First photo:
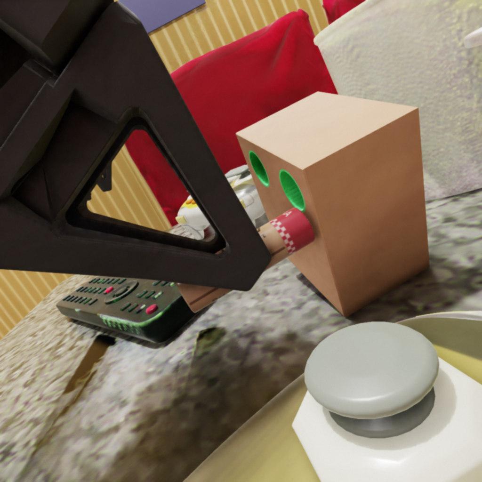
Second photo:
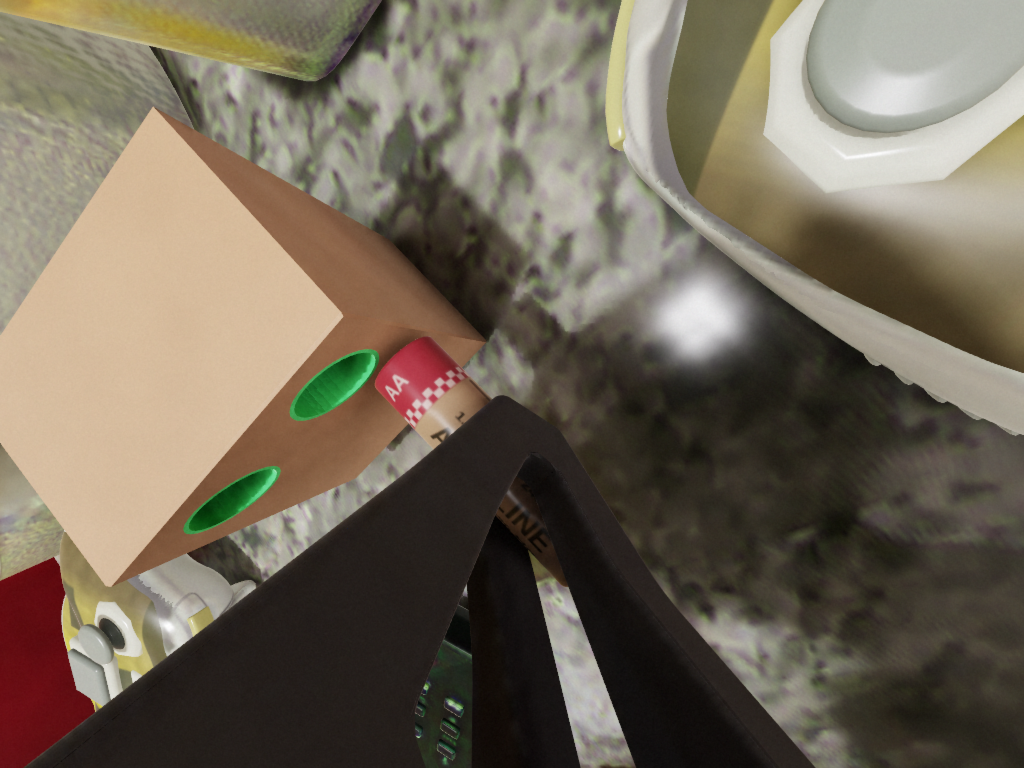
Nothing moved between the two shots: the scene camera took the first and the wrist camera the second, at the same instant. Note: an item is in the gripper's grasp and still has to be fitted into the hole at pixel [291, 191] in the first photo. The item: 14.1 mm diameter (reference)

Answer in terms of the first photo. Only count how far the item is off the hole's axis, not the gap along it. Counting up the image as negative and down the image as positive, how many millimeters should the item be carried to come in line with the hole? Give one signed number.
-12.5 mm
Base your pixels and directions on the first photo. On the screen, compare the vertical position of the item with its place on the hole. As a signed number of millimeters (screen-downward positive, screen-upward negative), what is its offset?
+12.5 mm
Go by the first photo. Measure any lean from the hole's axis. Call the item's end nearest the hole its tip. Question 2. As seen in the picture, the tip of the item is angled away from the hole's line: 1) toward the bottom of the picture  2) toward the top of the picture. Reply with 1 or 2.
2
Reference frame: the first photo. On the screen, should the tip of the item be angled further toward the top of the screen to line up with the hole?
No
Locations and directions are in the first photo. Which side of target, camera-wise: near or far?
Near.
